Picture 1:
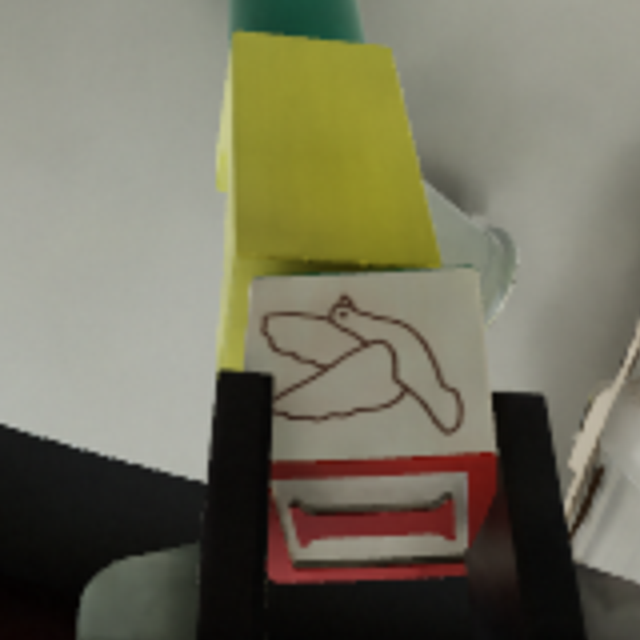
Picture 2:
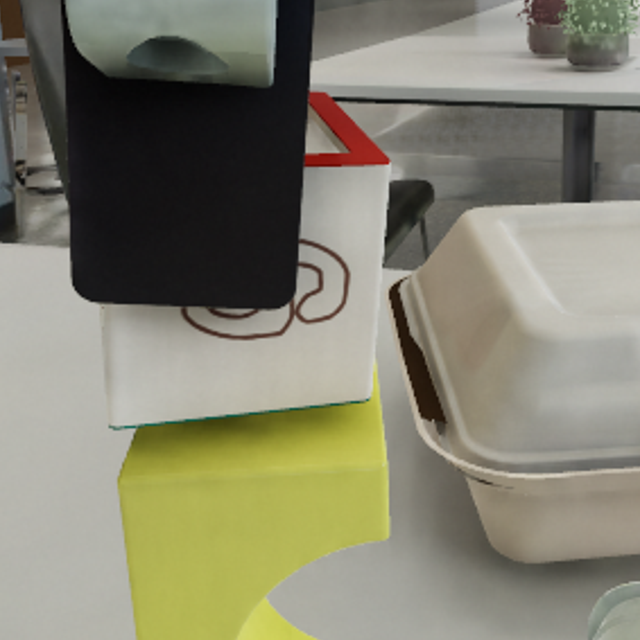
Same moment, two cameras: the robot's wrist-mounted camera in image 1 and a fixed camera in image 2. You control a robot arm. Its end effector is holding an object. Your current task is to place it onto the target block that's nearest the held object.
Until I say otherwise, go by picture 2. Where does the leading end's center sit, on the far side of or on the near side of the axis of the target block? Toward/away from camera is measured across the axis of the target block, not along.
Far side
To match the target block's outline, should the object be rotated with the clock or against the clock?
with
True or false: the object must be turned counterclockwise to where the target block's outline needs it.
False
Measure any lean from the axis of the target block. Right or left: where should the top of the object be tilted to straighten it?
left
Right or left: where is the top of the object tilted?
right
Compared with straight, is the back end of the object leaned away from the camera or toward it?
Toward the camera
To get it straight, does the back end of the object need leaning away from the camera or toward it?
Away from the camera
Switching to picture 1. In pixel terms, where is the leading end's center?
(371, 342)
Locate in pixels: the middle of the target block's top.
(326, 337)
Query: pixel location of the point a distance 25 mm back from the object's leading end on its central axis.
(373, 493)
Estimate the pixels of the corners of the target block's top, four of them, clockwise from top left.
(234, 254), (446, 267), (406, 406), (215, 398)
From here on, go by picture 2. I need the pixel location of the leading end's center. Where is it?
(226, 350)
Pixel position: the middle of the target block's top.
(261, 404)
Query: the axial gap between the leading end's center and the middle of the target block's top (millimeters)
5.1 mm
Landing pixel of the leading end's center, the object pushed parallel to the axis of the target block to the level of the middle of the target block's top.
(229, 386)
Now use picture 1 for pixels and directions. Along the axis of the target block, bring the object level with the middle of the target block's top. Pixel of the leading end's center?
(367, 317)
